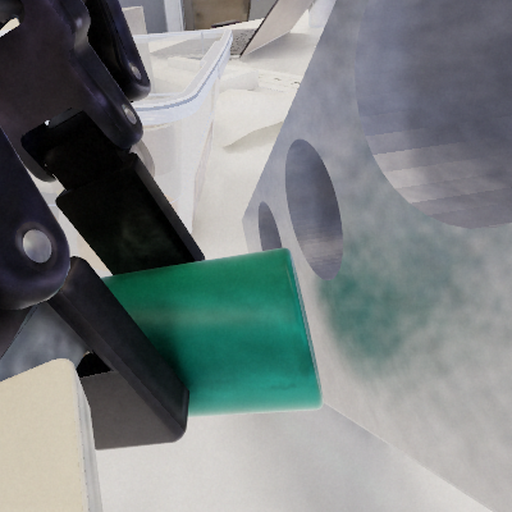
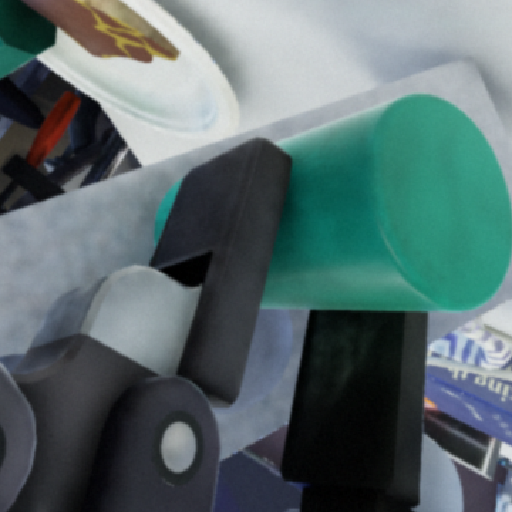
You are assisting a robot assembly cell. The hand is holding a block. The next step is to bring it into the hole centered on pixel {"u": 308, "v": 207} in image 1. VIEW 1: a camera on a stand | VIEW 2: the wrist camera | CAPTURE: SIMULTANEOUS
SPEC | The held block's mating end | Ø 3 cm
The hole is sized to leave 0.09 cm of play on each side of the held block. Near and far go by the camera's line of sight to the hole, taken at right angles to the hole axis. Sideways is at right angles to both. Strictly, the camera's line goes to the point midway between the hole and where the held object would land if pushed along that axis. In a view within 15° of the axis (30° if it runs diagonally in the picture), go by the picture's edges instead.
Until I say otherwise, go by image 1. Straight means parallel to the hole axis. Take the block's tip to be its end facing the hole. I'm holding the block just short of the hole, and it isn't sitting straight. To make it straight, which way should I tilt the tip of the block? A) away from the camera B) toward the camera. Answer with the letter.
A
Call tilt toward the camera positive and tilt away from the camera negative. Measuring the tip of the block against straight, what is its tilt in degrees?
+17°
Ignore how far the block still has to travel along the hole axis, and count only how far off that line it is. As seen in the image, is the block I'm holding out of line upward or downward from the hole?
downward
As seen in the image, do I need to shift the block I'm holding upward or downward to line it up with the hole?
upward
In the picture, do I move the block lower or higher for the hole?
Move it higher in the picture.
